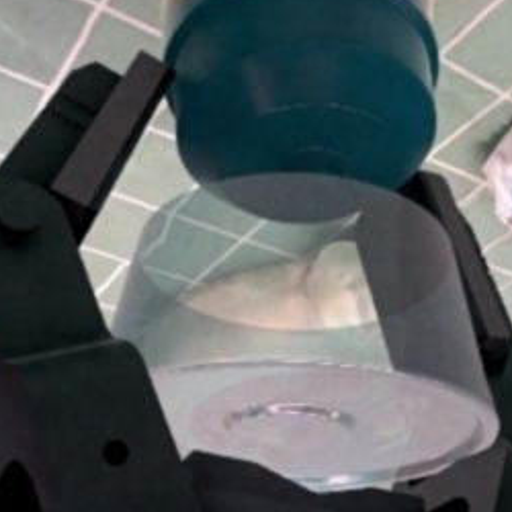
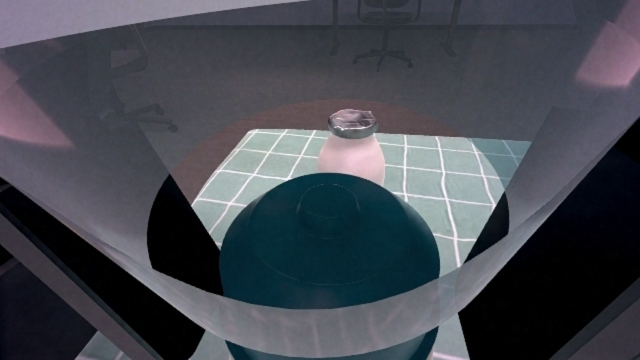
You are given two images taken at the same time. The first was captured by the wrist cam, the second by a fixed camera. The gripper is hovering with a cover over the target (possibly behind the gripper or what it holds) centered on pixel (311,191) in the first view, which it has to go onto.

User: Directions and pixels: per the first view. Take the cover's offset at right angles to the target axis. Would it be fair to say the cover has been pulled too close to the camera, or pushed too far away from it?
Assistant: pushed
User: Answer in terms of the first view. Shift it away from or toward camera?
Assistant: Toward
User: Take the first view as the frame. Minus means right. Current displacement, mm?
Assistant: 3.4 mm
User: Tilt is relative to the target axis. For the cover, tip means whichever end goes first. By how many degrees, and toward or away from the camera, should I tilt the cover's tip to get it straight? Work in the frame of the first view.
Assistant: 3 degrees, away from the camera.
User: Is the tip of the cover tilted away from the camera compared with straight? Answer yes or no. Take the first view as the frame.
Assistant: no
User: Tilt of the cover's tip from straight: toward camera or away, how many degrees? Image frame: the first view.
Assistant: Toward, 3°
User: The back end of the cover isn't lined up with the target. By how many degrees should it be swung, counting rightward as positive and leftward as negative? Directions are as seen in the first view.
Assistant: +5°
